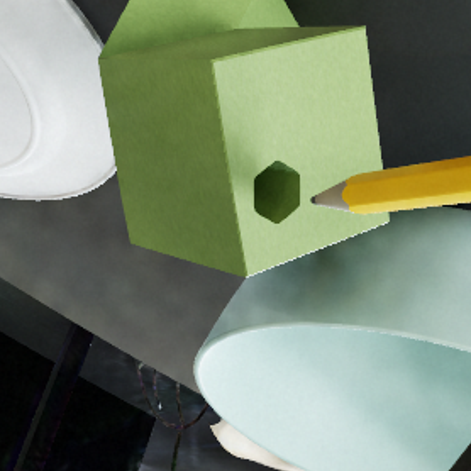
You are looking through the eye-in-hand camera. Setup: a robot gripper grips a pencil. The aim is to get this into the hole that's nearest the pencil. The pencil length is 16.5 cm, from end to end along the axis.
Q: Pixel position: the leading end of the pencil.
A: [312, 200]
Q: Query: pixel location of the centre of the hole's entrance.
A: [277, 192]
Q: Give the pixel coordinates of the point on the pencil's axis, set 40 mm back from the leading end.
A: [450, 181]
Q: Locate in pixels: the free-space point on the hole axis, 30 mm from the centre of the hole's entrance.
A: [368, 208]
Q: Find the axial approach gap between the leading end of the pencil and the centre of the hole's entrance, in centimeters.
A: 1.46 cm
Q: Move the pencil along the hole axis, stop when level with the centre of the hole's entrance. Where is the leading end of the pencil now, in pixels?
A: [270, 193]
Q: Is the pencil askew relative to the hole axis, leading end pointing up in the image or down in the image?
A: down
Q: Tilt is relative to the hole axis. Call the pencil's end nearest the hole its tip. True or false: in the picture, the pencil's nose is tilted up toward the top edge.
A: False
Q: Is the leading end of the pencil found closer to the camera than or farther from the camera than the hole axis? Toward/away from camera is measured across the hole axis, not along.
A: closer
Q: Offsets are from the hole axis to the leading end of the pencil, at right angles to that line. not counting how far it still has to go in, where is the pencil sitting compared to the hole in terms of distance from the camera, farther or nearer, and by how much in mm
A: nearer, 1.7 mm
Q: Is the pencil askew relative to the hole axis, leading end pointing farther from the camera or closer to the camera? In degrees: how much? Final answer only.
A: farther, 3°
